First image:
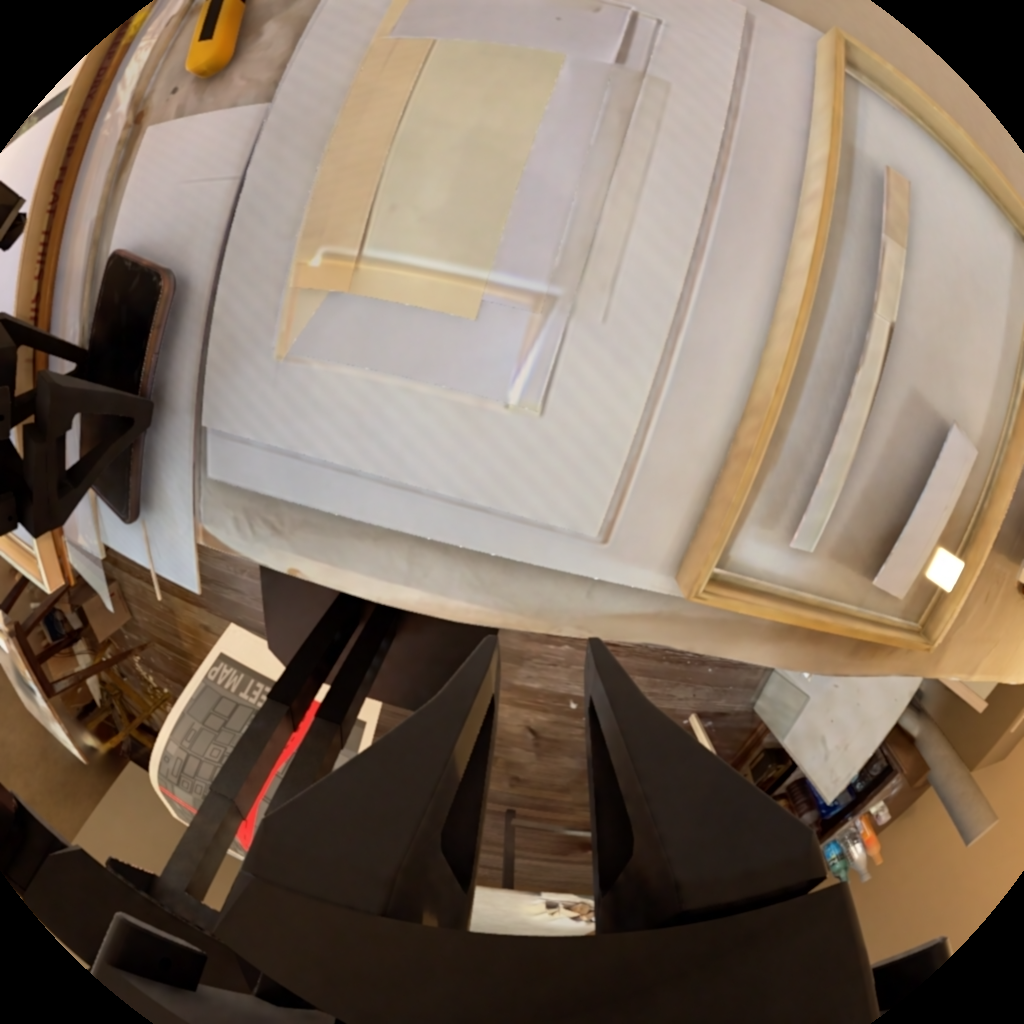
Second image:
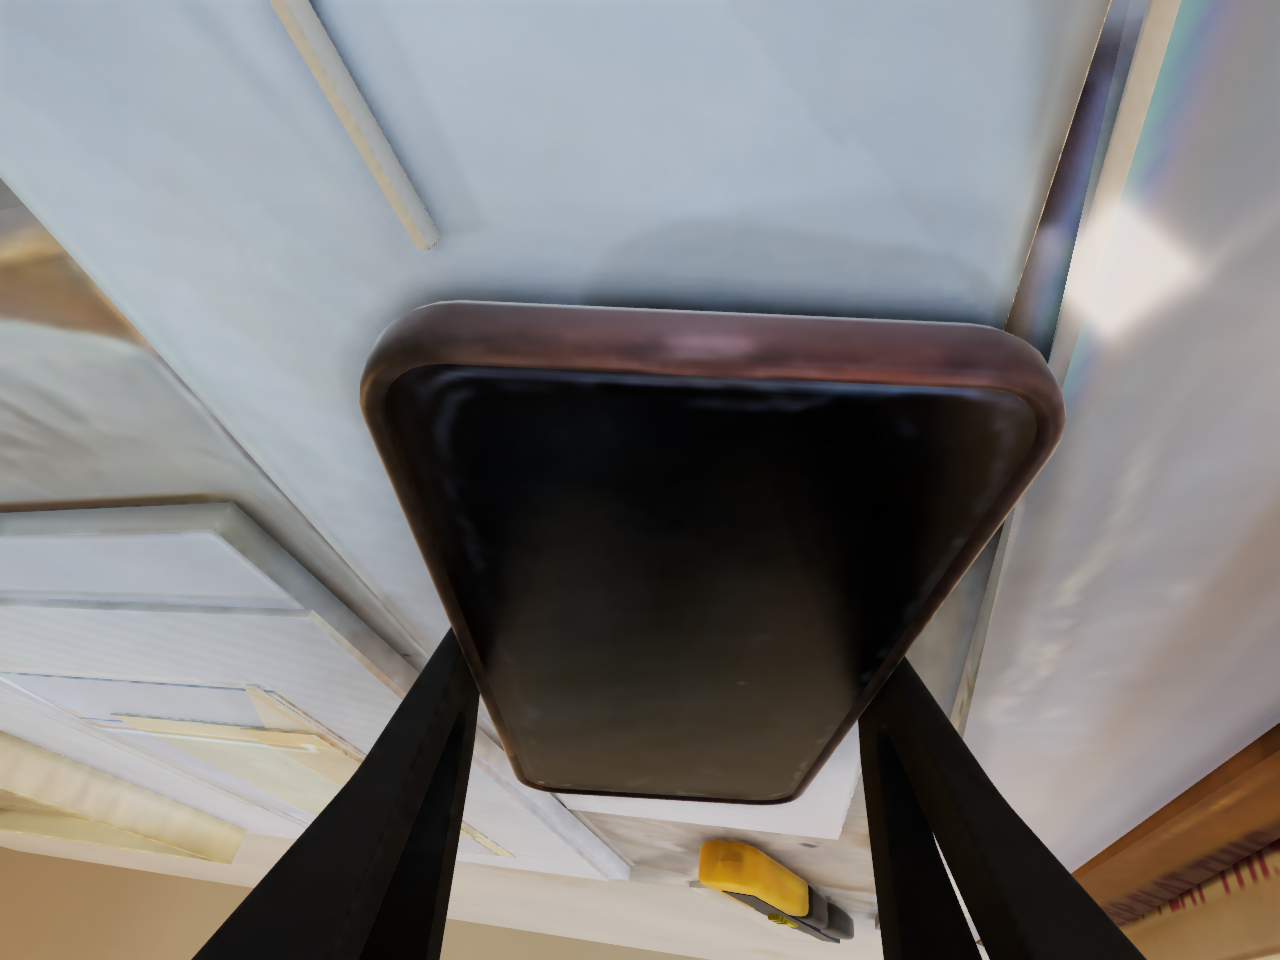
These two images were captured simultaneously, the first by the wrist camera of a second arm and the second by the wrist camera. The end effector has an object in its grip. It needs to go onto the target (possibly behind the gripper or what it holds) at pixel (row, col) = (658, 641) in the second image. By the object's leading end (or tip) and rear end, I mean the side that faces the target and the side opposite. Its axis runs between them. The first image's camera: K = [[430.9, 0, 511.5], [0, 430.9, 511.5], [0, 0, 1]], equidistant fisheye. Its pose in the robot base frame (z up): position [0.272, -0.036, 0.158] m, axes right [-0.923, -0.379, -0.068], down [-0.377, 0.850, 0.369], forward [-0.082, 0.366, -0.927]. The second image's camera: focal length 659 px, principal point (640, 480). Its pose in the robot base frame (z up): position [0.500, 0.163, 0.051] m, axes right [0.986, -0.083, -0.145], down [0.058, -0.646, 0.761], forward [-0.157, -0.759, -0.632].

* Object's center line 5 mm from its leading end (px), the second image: (672, 665)
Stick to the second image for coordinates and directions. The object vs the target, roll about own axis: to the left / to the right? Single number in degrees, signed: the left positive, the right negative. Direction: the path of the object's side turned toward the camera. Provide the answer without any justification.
-11
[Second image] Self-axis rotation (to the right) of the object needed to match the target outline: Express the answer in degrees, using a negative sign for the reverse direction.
-11
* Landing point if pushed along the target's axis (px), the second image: (675, 617)
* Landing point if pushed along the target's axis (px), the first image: (126, 387)
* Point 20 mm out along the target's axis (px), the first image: (111, 361)
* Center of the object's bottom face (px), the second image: (673, 640)
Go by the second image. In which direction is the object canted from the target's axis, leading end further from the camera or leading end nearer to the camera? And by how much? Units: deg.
Further, 1 deg
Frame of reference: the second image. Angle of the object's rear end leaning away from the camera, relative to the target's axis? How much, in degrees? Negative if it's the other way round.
-1
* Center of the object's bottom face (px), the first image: (120, 388)
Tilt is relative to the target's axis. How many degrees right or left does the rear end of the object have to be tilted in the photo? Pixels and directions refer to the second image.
5° left.
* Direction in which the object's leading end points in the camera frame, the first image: [0.15, -0.33, 0.93]
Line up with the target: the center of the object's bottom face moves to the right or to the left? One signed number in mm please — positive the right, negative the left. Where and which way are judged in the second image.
-5.8
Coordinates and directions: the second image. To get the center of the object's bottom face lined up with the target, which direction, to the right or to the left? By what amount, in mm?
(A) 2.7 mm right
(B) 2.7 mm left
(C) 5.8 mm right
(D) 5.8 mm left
D
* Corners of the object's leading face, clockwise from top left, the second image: (360, 288), (1074, 320), (790, 772), (526, 756)
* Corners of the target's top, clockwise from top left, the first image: (143, 126), (273, 101), (200, 599), (101, 542)
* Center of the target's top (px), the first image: (138, 356)
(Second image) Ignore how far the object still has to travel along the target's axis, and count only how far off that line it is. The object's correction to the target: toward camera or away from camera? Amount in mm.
Away from camera, 20.9 mm.
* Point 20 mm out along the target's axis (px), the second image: (627, 751)
